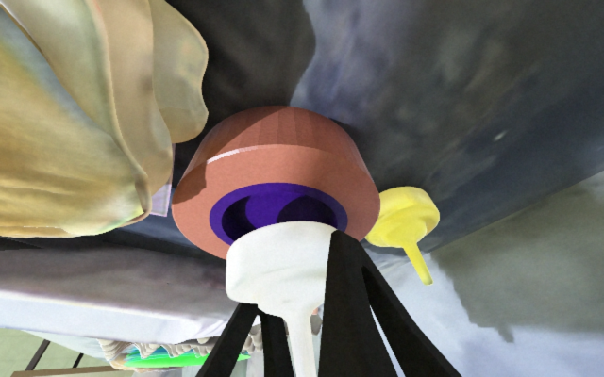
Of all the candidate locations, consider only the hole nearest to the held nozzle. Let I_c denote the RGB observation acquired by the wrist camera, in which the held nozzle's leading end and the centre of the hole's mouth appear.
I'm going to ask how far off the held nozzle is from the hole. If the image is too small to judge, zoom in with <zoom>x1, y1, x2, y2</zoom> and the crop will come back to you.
<zoom>120, 47, 450, 377</zoom>
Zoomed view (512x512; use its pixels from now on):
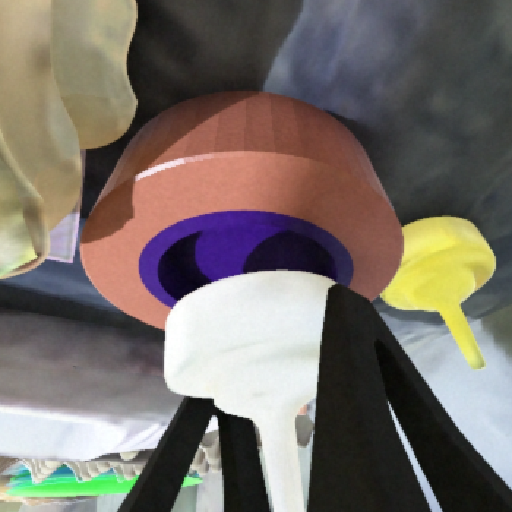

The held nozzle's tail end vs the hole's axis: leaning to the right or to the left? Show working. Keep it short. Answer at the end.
Leading end at (261, 314)
30 mm back along its center line: (278, 428)
If it were straight, that would be at (264, 429)
The difference has a component of 14.1 px to the right
At about 4.01 px/mm, that's 14.1 / 4.01 = 3.5 mm
Its tail end leans asin(3.5 / 30) = 7° that way, so its leading end points to the left
So: Right

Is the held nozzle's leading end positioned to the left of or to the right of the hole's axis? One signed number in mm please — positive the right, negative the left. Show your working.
Leading end at (261, 314), hole at (251, 281)
Gap along the axis ≈ 9.5 mm
Pushed straight in, it lands at (261, 288)
Its miss has a component of 9.6 px to the right
Scale that way ≈ 2.99 px/mm
Offset = 9.6 / 2.99 = 3.2 mm
So: +3.2

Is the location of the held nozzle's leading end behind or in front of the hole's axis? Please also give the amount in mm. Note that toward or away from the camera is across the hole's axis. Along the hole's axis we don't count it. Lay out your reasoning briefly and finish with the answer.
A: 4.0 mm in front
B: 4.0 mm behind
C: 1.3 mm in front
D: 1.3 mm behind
Leading end at (261, 314), hole at (251, 281)
Gap along the axis ≈ 9.5 mm
Pushed straight in, it lands at (261, 288)
Its miss has a component of 6.4 px away from the viewer
Scale that way ≈ 1.6 px/mm
Offset = 6.4 / 1.6 = 4.0 mm
So: B

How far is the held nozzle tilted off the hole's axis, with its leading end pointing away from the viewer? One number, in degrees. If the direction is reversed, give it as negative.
-3

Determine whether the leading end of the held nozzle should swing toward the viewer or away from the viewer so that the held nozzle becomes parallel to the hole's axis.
Away

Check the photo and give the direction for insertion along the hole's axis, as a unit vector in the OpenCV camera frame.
[-0.07, -0.72, 0.69]

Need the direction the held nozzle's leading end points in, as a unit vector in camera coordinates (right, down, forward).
[-0.18, -0.75, 0.63]
